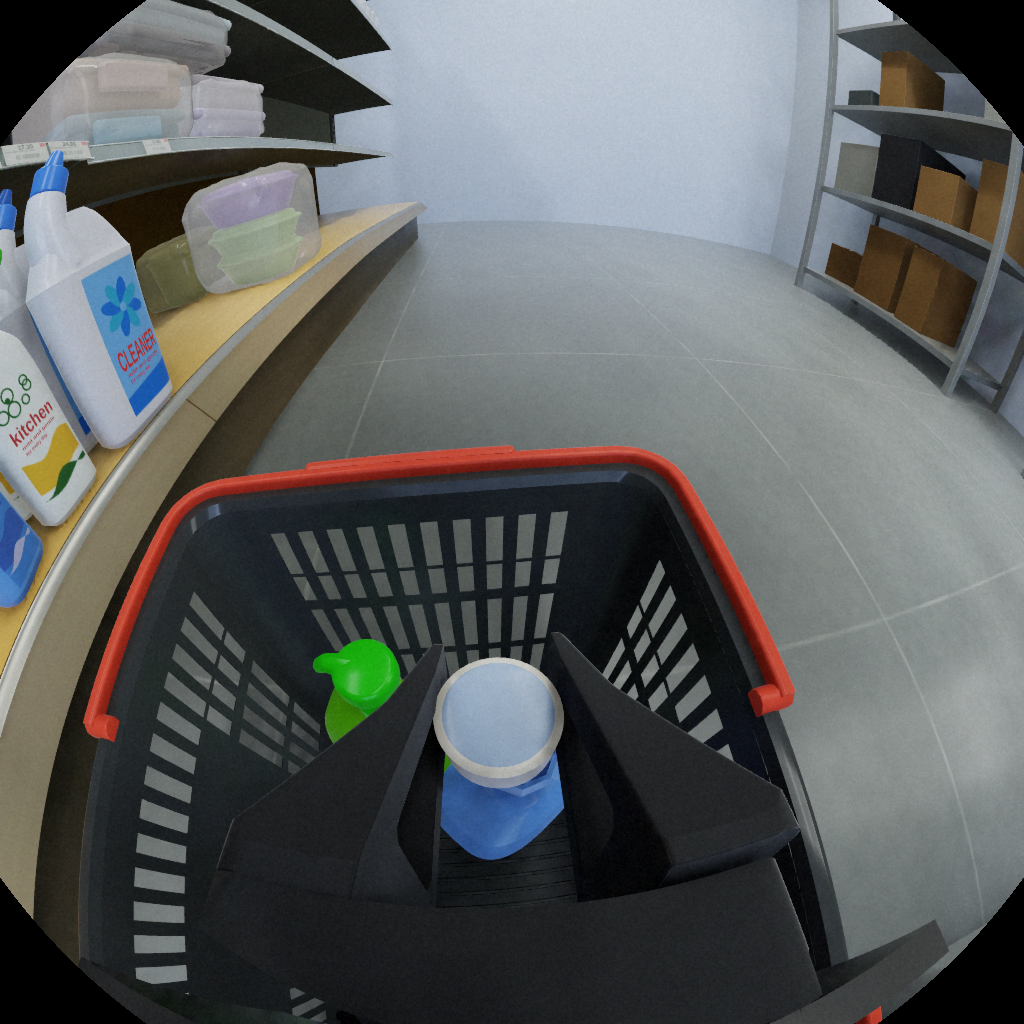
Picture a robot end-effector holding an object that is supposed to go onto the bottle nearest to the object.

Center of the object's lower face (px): (499, 736)
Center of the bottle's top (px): (521, 752)
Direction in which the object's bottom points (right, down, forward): [-0.01, 0.69, 0.72]
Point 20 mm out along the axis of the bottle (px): (523, 735)

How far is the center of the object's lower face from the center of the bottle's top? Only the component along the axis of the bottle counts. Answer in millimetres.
Hard to tell from nearly end-on: about 10 to 25 mm. A side view would help.
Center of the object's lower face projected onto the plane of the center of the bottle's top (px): (500, 753)

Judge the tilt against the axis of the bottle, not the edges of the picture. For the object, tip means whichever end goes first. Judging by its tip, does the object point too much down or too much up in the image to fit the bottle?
up

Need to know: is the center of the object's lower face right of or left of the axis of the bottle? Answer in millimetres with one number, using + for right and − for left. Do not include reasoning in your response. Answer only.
-6.3
